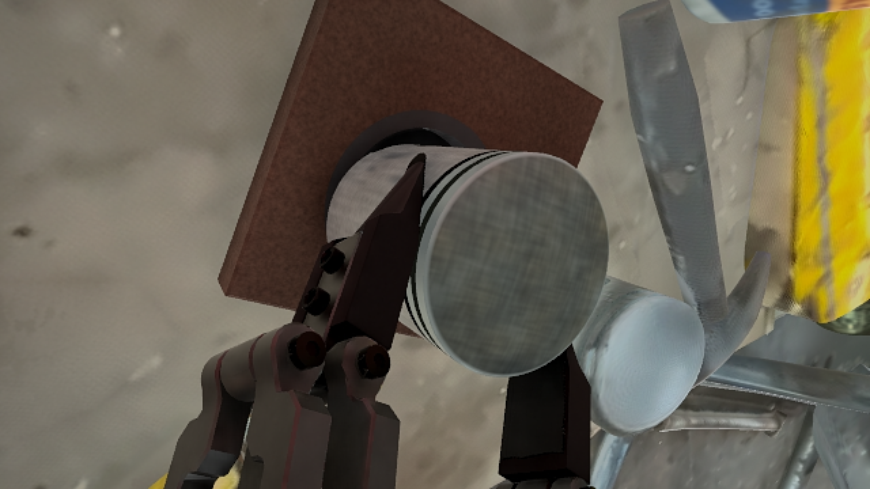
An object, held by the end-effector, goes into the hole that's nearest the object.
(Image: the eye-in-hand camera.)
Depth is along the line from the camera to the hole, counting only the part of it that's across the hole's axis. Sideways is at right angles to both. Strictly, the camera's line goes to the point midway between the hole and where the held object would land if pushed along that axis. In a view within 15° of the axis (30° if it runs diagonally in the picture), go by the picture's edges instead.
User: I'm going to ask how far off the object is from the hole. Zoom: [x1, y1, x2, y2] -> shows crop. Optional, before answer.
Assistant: [210, 70, 560, 420]
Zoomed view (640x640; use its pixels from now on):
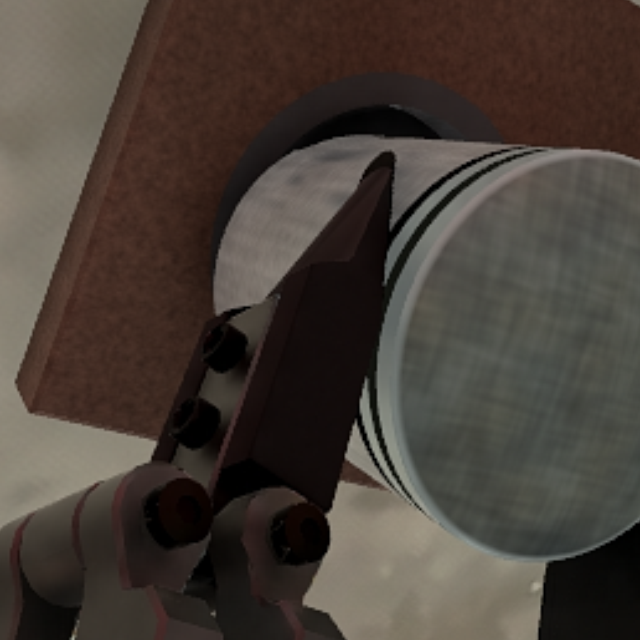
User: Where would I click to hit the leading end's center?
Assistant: (355, 283)
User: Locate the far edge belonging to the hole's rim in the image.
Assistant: (490, 306)
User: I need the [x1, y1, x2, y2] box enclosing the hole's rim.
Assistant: [243, 105, 505, 395]
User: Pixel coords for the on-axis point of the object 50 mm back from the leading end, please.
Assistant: (499, 335)
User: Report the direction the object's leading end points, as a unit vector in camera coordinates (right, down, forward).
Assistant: [-0.48, -0.18, 0.86]
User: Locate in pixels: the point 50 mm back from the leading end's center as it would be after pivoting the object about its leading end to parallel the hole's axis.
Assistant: (496, 355)
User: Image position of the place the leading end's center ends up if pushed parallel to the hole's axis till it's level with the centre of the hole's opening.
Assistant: (339, 276)
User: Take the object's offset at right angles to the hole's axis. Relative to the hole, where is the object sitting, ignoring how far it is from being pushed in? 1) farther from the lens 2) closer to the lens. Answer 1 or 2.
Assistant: 2
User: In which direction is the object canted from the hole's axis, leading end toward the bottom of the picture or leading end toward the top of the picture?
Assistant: down
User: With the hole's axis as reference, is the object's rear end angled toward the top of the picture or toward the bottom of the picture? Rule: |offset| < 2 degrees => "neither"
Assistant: up
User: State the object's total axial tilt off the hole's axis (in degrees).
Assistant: 3 degrees
